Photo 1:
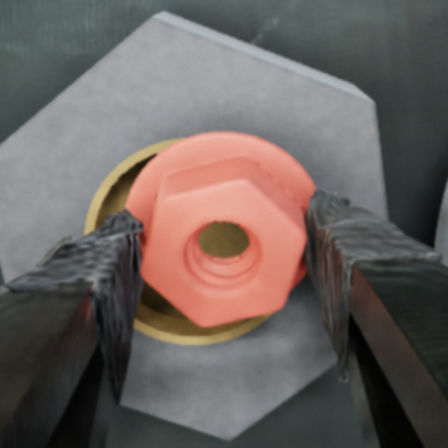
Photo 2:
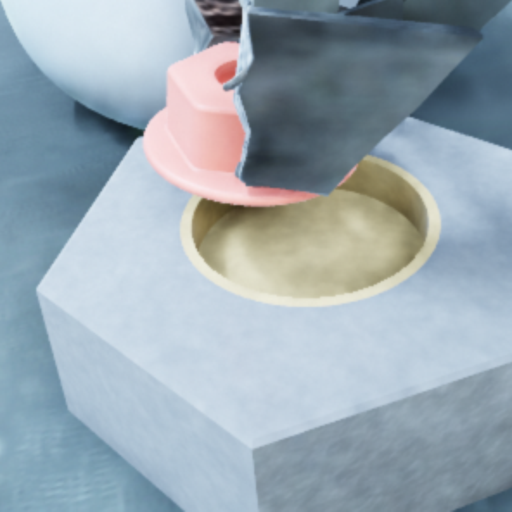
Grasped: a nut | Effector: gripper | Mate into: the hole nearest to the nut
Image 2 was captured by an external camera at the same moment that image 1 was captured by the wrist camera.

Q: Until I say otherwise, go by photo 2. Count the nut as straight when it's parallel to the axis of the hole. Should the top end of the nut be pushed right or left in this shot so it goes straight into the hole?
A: Left.
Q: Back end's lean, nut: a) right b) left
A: a
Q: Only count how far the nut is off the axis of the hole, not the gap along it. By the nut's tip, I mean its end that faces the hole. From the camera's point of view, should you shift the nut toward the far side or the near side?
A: The near side
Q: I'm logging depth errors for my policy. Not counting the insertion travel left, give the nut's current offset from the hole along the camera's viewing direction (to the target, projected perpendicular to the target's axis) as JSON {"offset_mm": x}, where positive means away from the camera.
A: {"offset_mm": 5}
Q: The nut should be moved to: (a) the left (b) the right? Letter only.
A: b
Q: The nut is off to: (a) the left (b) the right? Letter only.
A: a
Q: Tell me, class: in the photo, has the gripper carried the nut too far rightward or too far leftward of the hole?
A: It has carried it too far leftward.
